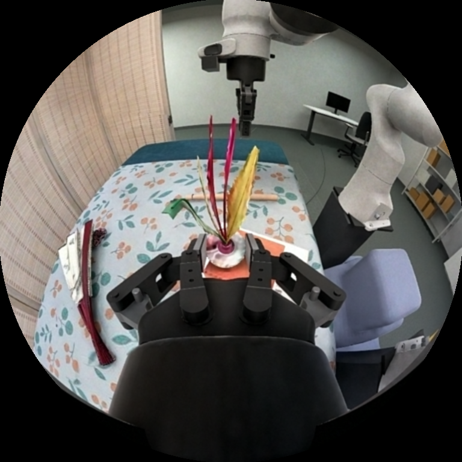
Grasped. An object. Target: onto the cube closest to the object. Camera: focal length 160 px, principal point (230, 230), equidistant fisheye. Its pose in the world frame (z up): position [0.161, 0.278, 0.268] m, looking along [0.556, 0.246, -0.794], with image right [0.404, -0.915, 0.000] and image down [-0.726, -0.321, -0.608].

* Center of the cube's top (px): (247, 258)
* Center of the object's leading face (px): (226, 250)
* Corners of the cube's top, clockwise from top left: (229, 225), (285, 245), (269, 299), (202, 272)
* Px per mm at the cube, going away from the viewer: 0.8
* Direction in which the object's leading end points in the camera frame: [-0.02, 0.46, 0.89]
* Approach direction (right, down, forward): [0.00, 0.61, 0.79]
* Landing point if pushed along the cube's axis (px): (227, 255)
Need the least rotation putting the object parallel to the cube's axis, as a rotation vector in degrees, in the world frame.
[-5, 9, 0]
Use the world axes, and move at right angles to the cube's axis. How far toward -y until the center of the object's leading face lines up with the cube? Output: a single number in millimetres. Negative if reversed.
21.6
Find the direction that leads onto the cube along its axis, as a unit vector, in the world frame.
[0.00, 0.00, -1.00]
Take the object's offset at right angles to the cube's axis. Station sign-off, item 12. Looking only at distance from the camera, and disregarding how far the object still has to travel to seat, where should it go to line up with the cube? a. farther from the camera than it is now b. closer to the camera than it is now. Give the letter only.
b
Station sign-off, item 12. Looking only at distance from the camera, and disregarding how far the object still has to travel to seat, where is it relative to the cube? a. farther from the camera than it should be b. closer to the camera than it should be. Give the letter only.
a
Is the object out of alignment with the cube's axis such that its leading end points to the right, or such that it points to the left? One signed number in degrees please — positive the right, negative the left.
-2
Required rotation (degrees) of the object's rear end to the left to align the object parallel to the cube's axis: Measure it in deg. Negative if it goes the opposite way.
2
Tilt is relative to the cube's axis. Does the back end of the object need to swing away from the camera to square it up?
Yes
